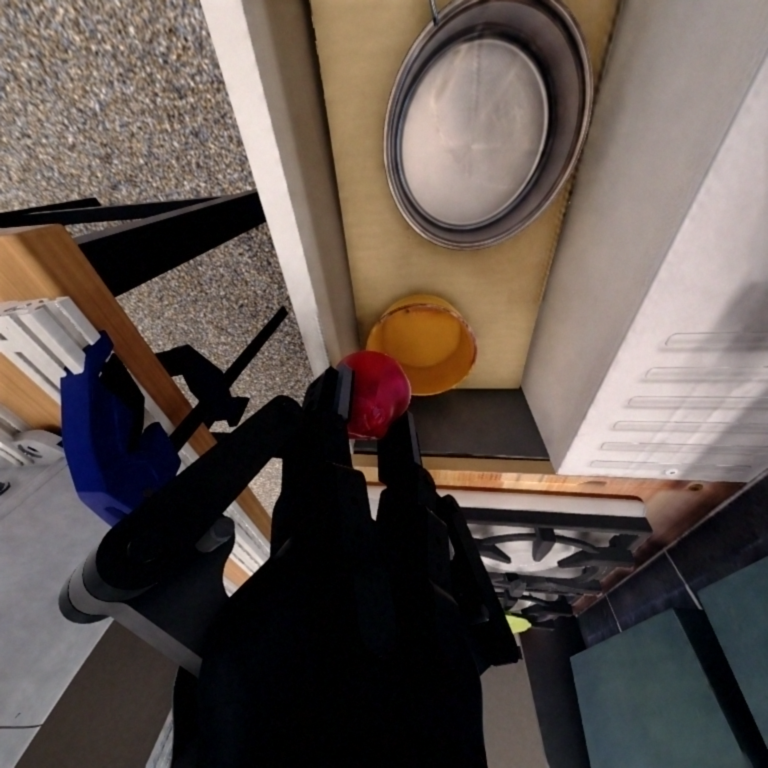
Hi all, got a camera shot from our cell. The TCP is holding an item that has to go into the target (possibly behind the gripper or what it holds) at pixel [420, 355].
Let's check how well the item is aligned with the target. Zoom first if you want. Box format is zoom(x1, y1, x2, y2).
zoom(220, 150, 580, 510)
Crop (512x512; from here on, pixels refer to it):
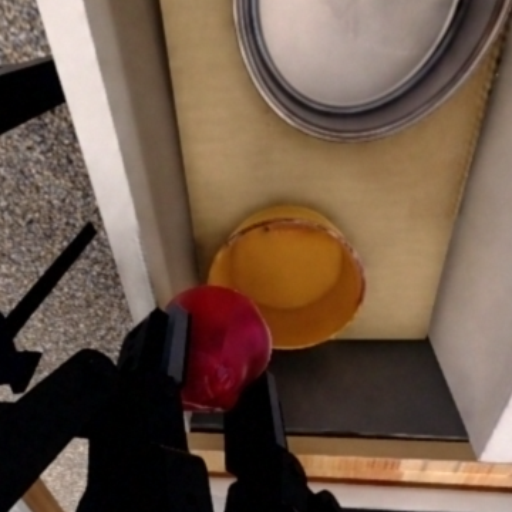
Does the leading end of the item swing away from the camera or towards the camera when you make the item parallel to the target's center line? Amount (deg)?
towards, 5°
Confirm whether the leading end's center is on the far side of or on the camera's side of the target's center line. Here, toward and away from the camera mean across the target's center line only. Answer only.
camera's side
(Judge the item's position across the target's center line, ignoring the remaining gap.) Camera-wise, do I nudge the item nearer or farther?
farther
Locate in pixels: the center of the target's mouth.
(285, 292)
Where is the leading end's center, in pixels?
(213, 329)
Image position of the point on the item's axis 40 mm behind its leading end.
(196, 396)
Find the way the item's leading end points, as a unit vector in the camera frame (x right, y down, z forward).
[0.11, -0.57, 0.82]
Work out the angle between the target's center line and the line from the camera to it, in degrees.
34°
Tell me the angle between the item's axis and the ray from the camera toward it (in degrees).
35°
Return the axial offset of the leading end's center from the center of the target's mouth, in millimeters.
52 mm
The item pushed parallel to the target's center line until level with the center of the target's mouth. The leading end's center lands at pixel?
(228, 264)
